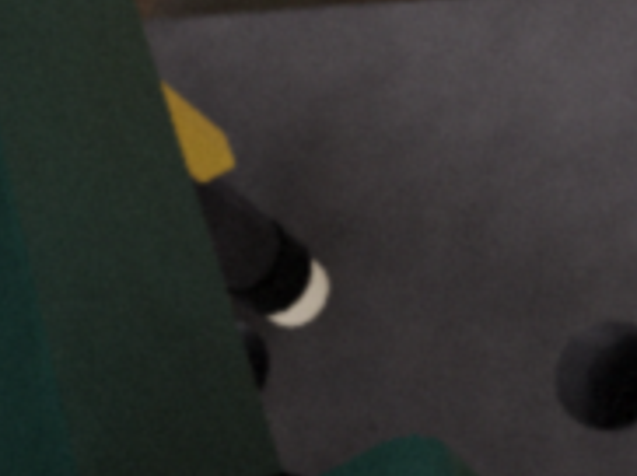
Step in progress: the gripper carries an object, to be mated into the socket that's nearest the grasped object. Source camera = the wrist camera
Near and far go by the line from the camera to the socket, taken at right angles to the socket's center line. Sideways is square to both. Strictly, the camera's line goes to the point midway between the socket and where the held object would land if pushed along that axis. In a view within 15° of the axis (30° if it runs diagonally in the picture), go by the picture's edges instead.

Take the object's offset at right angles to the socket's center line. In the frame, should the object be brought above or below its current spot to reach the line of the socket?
Below
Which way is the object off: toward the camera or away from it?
Toward the camera, 2.7 mm.
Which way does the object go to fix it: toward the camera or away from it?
Away from the camera, 2.7 mm.
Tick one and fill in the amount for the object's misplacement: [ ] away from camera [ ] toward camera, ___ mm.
Toward camera, 2.7 mm
